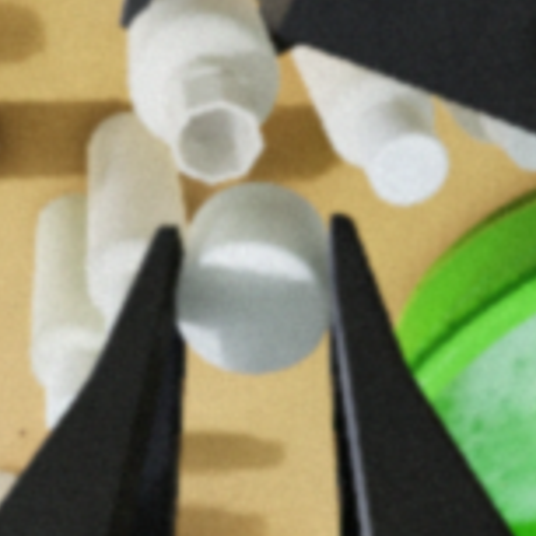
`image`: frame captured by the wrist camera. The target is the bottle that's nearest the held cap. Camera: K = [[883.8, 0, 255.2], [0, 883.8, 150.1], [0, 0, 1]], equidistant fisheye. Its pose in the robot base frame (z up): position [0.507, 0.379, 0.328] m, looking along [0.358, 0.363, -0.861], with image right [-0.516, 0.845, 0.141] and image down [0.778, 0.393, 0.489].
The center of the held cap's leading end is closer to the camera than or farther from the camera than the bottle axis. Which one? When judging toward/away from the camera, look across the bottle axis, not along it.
Farther

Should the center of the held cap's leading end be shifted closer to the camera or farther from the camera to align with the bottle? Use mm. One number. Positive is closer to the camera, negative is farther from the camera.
3

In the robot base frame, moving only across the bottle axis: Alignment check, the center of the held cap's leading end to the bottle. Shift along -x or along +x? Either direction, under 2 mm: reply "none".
none

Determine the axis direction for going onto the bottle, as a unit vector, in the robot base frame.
[0.00, 0.00, -1.00]

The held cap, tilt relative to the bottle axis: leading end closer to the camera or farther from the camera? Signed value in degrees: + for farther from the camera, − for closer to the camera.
10

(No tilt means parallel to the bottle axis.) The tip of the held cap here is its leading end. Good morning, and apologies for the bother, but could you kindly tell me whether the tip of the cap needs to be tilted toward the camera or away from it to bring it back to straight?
Toward

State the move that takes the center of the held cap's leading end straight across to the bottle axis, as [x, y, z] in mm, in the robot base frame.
[0.2, -4.1, 0.0]

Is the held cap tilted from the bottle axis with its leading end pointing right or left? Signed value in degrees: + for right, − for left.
9

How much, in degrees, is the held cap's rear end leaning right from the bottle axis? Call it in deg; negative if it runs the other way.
-9
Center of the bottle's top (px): (217, 143)
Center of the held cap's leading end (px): (258, 245)
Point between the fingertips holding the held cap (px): (255, 236)
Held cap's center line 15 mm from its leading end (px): (254, 288)
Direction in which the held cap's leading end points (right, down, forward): [0.04, -0.37, 0.93]
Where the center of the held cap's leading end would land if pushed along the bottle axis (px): (234, 150)
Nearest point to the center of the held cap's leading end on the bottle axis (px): (237, 238)
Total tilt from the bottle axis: 13 deg
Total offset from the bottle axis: 4 mm
